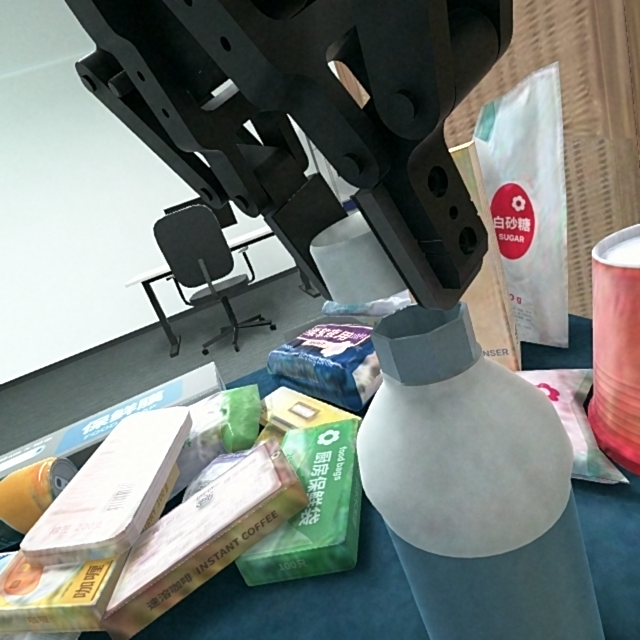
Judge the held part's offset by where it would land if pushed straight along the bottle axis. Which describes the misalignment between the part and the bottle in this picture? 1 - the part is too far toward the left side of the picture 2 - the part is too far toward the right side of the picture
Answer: 1
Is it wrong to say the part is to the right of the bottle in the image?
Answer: Yes
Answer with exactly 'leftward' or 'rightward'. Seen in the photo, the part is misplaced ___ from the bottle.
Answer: leftward
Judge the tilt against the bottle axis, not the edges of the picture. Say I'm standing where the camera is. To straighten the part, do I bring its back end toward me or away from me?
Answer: Away
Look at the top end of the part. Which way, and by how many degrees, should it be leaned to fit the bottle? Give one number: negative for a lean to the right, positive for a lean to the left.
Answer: -4.4°
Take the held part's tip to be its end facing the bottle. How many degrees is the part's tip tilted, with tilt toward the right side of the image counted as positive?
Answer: 4.4°
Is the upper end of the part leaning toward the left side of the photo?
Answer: Yes
